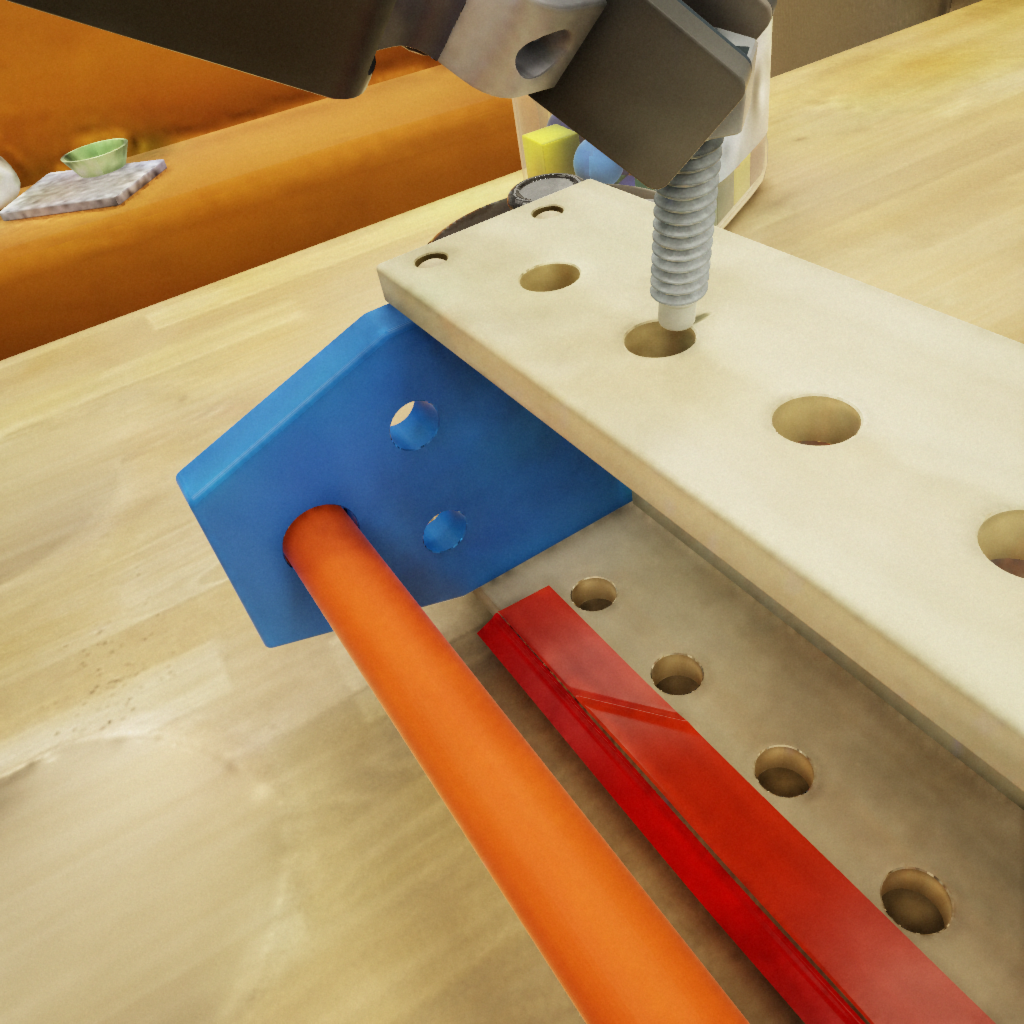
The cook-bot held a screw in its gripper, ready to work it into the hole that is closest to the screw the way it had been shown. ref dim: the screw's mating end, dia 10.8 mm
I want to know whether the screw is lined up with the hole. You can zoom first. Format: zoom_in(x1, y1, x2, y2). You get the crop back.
zoom_in(560, 90, 850, 380)
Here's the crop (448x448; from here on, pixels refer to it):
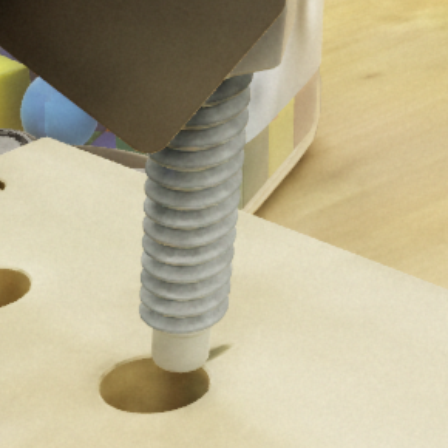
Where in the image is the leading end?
(179, 356)
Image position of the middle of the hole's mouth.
(153, 382)
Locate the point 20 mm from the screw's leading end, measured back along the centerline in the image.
(189, 218)
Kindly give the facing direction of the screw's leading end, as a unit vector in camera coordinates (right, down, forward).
[0.09, 0.64, 0.76]
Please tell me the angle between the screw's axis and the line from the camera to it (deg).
53
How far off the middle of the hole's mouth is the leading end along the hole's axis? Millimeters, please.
3 mm
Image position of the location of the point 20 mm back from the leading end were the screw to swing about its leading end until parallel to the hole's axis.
(174, 207)
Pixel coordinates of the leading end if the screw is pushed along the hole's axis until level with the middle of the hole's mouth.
(180, 380)
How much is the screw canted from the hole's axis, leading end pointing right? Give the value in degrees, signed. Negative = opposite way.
-5
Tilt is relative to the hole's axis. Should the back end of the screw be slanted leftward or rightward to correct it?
It should be slanted leftward.
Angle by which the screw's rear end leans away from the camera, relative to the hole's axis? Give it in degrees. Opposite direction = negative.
-8
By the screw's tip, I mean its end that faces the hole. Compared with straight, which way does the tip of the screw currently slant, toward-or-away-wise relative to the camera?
Away from the camera
